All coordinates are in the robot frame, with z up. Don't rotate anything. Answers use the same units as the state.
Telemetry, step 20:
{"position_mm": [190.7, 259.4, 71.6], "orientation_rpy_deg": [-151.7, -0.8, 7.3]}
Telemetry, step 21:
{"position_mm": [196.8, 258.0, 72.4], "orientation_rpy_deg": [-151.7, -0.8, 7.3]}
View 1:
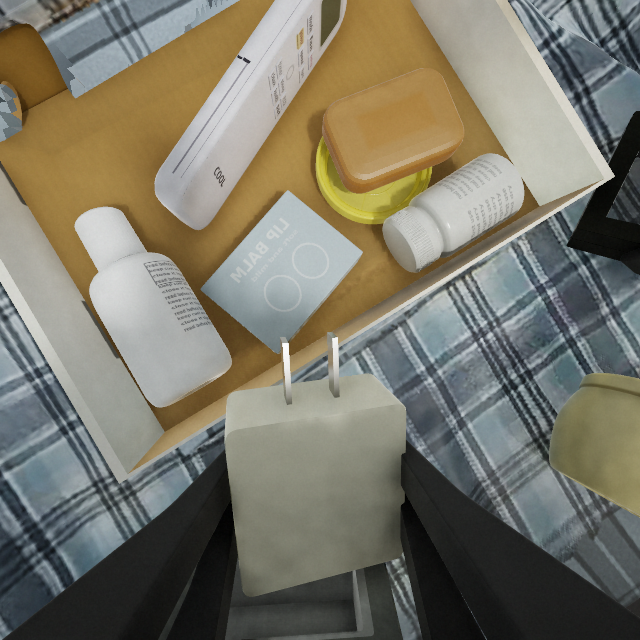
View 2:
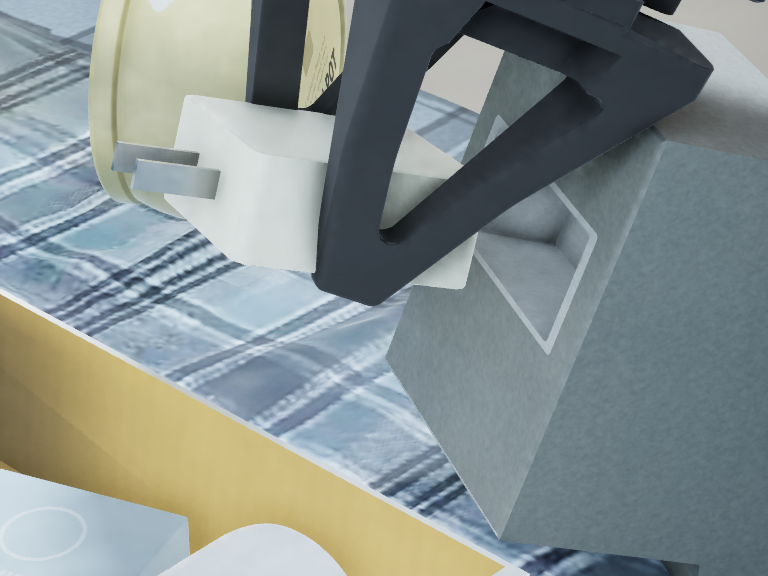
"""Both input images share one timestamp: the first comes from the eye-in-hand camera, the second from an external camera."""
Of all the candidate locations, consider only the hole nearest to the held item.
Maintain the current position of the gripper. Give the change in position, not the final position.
[0.0, 0.0, 0.0]
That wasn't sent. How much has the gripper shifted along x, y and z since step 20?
[6.1, -1.4, 0.8]
